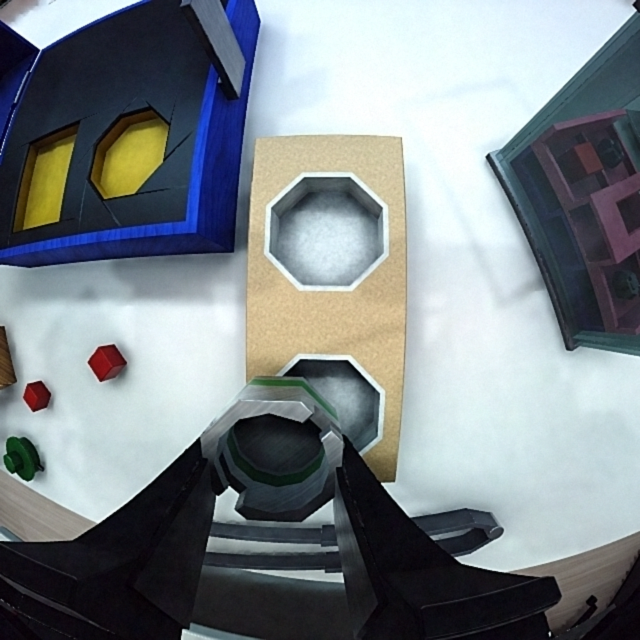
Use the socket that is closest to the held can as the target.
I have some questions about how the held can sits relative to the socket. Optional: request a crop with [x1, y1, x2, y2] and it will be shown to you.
[140, 260, 440, 560]
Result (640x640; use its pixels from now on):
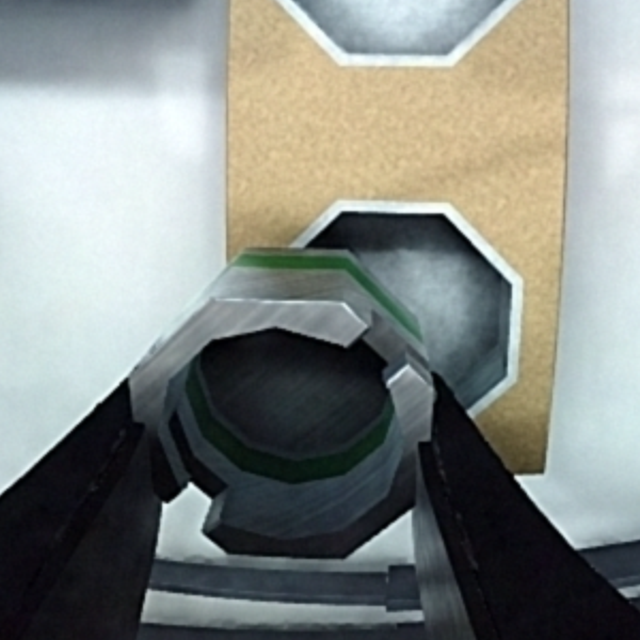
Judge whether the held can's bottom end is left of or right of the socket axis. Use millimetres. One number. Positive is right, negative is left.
-14
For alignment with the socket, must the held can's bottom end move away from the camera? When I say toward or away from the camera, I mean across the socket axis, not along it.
no
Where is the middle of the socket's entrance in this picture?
x=390, y=329
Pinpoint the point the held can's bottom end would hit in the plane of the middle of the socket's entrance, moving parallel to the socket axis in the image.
x=304, y=348
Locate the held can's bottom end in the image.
x=298, y=361
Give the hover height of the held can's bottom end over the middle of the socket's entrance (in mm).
7
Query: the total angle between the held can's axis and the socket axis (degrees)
5
